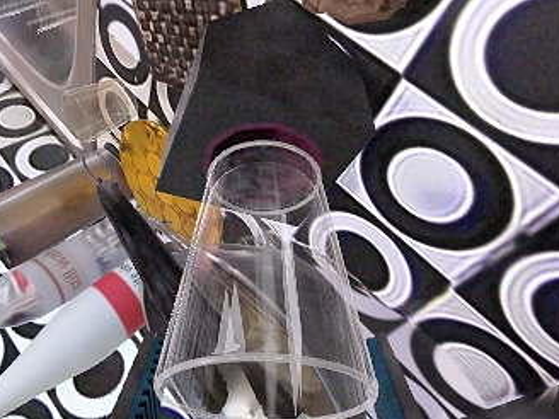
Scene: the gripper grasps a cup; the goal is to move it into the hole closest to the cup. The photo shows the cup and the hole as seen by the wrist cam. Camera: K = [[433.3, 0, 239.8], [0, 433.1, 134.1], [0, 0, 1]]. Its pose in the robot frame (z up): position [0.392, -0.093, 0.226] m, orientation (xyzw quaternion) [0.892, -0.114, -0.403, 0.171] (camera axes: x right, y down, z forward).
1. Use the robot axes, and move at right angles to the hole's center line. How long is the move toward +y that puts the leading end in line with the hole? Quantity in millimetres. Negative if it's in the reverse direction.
-21.8

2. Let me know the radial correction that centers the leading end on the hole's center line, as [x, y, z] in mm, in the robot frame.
[-15.1, -21.8, -4.1]

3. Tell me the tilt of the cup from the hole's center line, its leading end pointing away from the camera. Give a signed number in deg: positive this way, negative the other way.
-0.4

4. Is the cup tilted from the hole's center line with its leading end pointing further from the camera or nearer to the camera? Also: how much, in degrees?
0.4 degrees nearer

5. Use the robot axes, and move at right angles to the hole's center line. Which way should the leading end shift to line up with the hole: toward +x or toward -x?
-x

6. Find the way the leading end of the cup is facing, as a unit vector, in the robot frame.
[-0.47, 0.48, -0.74]

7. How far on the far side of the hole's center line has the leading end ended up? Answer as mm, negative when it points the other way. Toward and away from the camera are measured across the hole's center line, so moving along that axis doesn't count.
-26.8

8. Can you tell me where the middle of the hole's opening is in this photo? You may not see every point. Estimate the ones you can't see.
[262, 166]

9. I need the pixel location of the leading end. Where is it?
[263, 179]

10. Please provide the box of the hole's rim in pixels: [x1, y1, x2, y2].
[209, 128, 316, 198]

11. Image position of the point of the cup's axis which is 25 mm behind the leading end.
[264, 225]

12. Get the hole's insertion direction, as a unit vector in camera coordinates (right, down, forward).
[0.04, -0.69, 0.72]

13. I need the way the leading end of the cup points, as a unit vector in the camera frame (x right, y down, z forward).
[0.04, -0.70, 0.71]

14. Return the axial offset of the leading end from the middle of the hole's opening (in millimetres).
31.9

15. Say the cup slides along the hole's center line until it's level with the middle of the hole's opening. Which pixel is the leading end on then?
[263, 131]

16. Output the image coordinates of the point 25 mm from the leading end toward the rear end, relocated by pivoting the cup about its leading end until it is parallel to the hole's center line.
[263, 225]

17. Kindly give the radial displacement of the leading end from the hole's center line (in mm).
26.8
